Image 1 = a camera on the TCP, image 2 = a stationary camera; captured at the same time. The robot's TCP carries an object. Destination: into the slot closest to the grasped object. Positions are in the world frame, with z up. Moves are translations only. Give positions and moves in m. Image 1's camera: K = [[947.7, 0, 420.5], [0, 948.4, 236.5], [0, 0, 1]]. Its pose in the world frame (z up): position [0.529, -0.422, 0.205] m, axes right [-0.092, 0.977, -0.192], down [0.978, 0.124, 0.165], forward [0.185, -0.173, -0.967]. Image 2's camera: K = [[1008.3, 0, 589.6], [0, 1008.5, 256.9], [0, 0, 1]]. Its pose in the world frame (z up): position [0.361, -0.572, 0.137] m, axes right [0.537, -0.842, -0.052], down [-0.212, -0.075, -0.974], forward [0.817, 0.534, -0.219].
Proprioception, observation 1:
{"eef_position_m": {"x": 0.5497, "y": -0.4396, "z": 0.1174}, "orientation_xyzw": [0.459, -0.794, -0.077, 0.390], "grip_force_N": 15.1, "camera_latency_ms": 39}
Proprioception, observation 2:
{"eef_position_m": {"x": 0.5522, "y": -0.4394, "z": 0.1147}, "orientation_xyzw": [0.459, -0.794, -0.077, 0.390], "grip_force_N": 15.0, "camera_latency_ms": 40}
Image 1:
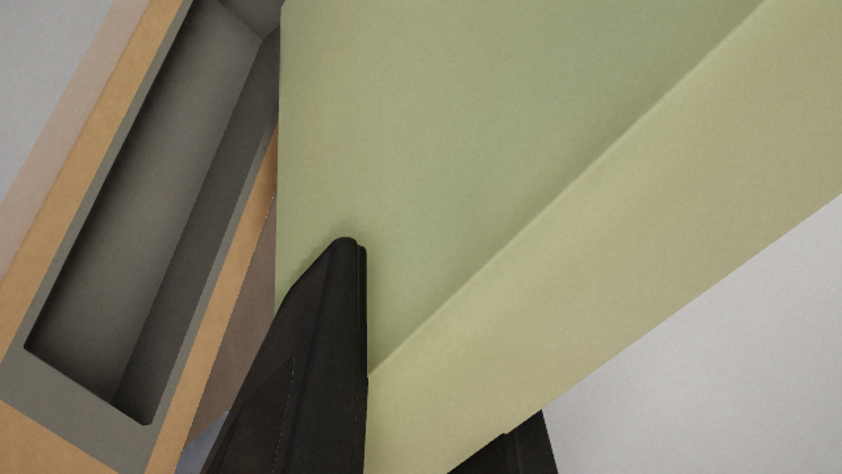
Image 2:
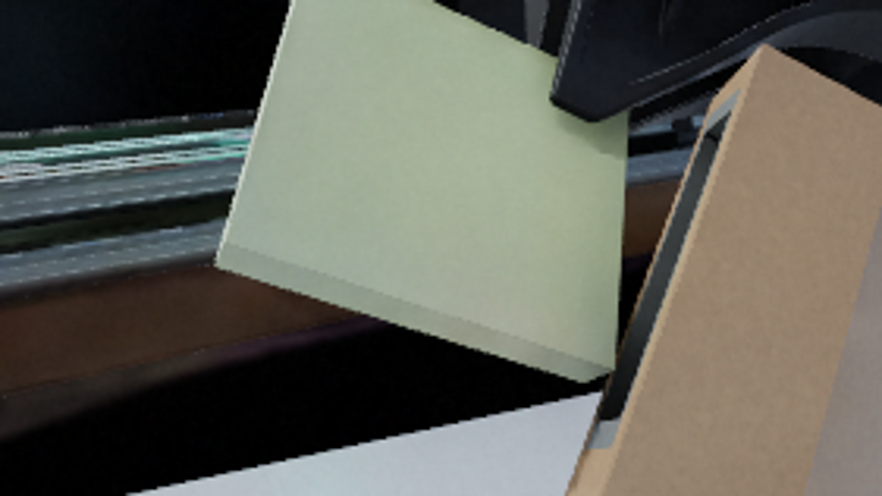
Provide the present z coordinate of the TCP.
0.1147
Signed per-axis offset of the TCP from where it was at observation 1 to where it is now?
{"x": 0.0025, "y": 0.0002, "z": -0.0027}
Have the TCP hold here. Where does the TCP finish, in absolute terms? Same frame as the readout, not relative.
{"x": 0.5522, "y": -0.4394, "z": 0.1147}
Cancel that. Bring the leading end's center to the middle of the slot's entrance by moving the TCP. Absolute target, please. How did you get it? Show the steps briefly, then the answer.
Now at {"x": 0.5522, "y": -0.4394, "z": 0.1147}
Move by {"x": -0.0082, "y": -0.0192, "z": -0.0038}
x: 0.5522 - 0.0082 = 0.5440
y: -0.4394 - 0.0192 = -0.4586
z: 0.1147 - 0.0038 = 0.1109
Answer: {"x": 0.5440, "y": -0.4586, "z": 0.1109}
